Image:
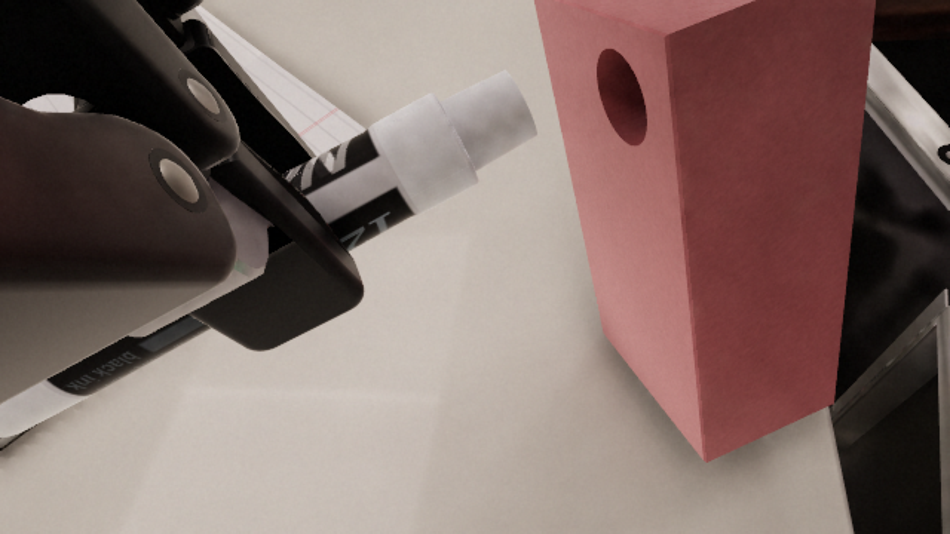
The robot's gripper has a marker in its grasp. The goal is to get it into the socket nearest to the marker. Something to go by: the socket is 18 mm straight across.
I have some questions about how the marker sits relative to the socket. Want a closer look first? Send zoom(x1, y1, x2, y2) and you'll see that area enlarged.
zoom(240, 0, 730, 490)
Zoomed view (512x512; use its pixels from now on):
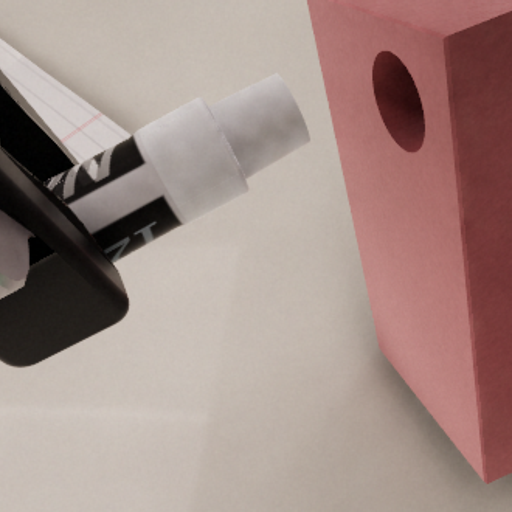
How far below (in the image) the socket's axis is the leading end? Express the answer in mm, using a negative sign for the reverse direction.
-5.5
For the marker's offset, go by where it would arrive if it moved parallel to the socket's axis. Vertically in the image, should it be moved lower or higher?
Lower
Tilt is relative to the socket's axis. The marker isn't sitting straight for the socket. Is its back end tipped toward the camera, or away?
Away
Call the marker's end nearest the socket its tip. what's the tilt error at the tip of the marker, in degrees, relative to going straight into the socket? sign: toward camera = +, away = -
+6°
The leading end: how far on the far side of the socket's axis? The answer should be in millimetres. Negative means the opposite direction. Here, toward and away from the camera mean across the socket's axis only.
-5.1
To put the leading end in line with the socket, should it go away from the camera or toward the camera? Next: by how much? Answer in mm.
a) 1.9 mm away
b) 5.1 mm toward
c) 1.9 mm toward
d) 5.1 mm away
d
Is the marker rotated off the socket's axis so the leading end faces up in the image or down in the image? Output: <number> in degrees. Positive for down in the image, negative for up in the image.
-7
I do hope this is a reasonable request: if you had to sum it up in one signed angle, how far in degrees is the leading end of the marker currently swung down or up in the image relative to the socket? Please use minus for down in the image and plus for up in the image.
+7°
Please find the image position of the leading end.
[292, 108]
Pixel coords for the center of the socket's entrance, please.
[397, 103]
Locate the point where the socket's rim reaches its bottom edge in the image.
[413, 152]
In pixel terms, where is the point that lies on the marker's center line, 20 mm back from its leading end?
[182, 167]
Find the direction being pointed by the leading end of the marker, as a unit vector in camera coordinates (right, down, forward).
[0.88, -0.47, -0.04]
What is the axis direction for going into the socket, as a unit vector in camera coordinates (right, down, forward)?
[0.92, -0.38, 0.09]
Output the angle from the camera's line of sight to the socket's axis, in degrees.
67
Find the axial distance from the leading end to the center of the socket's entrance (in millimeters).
19.0
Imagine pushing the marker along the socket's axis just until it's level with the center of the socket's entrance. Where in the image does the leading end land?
[398, 66]
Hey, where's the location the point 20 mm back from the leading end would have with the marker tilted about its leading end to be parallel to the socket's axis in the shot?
[176, 153]
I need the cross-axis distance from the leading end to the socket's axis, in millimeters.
7.5
